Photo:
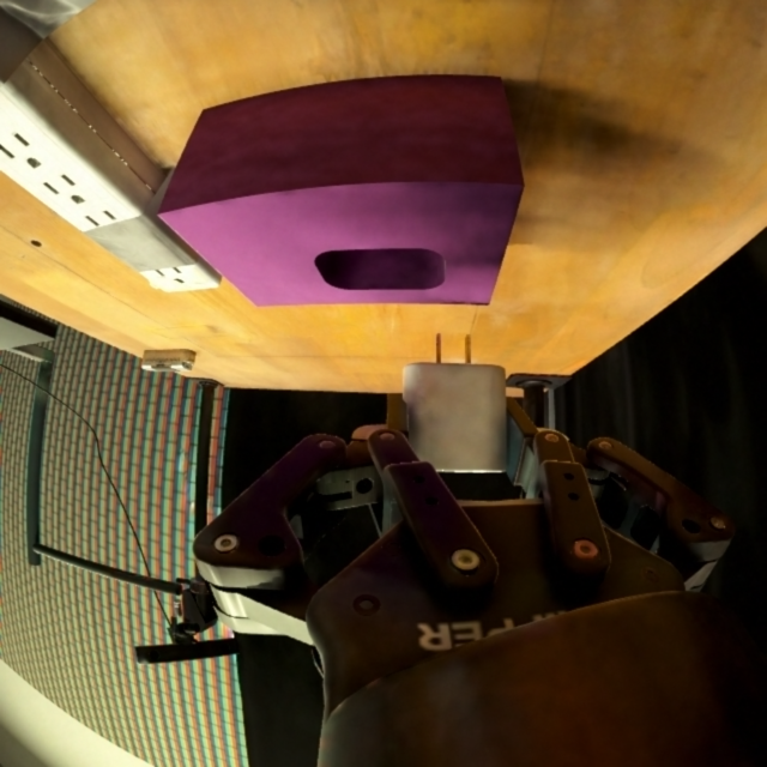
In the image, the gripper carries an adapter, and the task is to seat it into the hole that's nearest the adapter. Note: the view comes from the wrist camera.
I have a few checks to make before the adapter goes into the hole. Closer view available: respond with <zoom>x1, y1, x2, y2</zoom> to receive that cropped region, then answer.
<zoom>190, 190, 530, 530</zoom>
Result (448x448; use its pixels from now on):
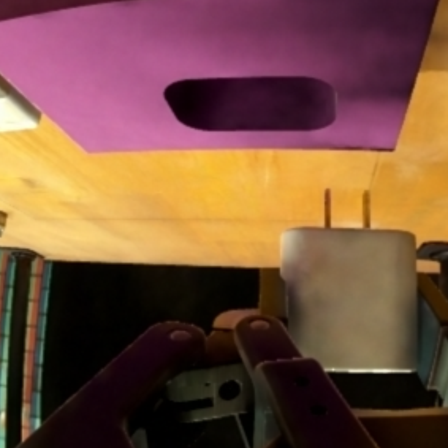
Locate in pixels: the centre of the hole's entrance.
[251, 106]
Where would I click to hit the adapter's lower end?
[346, 190]
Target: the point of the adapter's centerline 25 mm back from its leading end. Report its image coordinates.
[347, 266]
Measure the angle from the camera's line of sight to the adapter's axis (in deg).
71
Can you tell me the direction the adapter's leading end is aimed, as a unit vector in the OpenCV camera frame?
[0.04, -0.98, 0.20]
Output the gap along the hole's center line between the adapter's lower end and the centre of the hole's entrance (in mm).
11.3
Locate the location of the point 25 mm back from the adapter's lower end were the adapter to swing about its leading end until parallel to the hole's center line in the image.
[345, 266]
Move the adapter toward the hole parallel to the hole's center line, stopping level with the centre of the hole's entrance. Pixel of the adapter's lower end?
[346, 158]
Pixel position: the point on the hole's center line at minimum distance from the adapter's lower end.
[249, 144]
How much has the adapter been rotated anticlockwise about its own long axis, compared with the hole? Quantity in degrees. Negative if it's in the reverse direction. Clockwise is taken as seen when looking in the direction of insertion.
-5
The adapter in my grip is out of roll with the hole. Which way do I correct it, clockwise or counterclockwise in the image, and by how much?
Counterclockwise, by 5°.
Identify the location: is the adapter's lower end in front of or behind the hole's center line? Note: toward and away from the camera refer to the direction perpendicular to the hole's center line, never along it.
behind
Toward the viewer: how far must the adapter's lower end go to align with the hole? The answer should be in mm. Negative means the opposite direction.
34.9
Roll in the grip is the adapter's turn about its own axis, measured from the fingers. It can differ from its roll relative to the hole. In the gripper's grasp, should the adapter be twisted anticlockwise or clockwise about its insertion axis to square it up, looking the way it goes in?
Clockwise
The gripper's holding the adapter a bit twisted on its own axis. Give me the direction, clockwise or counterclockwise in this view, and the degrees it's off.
Counterclockwise, 3°
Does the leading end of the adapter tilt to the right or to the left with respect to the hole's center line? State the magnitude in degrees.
1 degree left
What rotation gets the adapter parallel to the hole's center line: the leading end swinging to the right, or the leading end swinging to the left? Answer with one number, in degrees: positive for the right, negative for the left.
1
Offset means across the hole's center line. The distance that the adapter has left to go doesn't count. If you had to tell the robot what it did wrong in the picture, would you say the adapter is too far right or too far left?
I'd say it's too far right.
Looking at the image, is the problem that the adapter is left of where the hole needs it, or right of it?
It's right of it.
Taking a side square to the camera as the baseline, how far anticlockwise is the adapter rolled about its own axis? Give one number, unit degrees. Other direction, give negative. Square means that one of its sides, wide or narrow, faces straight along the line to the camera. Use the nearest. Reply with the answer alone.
-7
